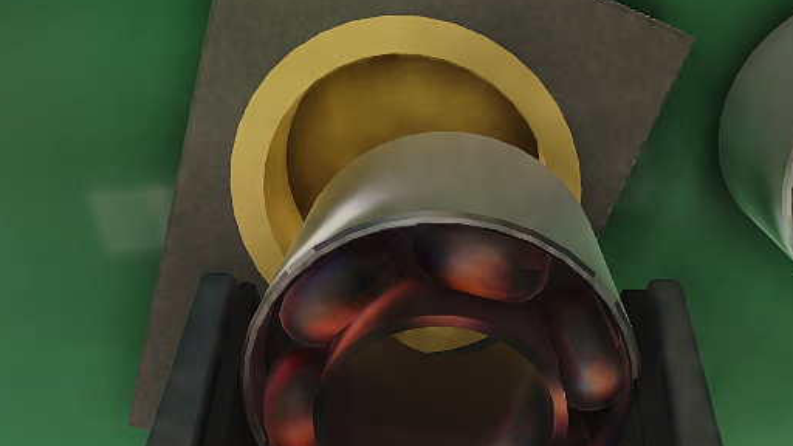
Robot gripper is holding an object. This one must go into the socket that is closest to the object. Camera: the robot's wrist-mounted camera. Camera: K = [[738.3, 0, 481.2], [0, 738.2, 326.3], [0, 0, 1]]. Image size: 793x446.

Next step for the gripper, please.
Shift the object 8 mm left and 6 mm closer to the camera. Then push it straight in.
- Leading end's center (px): (448, 280)
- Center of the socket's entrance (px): (407, 203)
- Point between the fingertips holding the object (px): (444, 344)
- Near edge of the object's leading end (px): (467, 131)
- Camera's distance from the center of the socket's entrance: 12.3 cm
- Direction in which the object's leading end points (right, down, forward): [-0.02, -0.48, 0.88]
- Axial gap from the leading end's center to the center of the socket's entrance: 14 mm
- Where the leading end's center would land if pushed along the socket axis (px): (449, 244)
